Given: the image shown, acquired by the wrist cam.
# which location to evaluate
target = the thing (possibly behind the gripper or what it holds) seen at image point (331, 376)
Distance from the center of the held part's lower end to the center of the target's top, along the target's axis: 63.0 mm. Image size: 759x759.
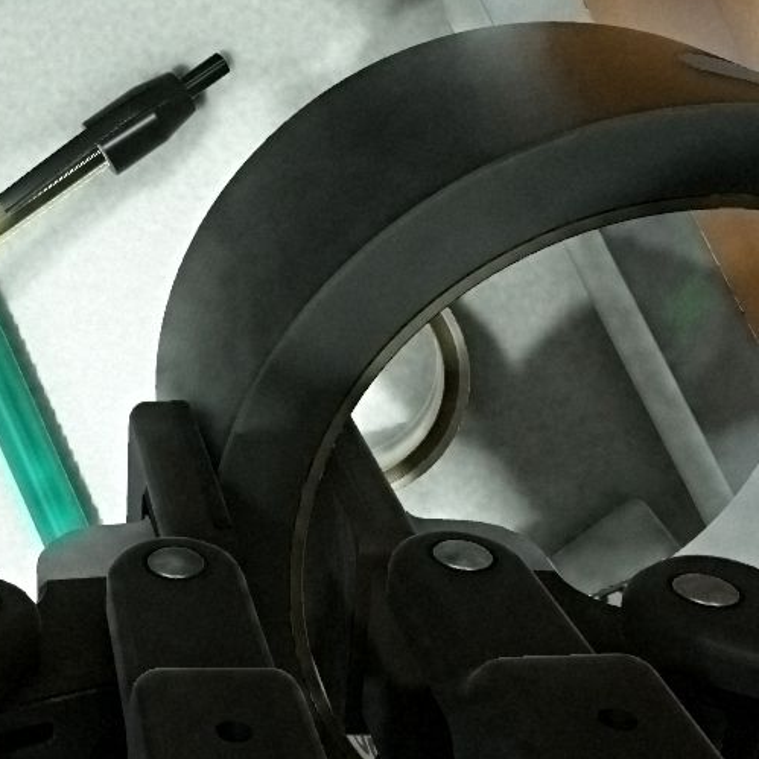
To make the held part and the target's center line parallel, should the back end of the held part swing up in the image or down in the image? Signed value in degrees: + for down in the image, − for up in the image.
-14
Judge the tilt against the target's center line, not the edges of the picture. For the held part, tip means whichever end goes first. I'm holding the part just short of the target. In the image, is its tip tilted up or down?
Up
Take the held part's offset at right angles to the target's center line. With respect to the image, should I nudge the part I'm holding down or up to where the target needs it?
down
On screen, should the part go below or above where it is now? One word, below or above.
below
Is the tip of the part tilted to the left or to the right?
The tip is tilted to the left.
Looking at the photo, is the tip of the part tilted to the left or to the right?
To the left.
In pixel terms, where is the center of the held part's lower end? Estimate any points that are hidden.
(509,372)
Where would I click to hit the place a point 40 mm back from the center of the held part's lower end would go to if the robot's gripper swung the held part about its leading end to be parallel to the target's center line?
(550,433)
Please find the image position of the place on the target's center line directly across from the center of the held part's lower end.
(327,450)
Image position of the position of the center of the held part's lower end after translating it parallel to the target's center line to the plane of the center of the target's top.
(470,315)
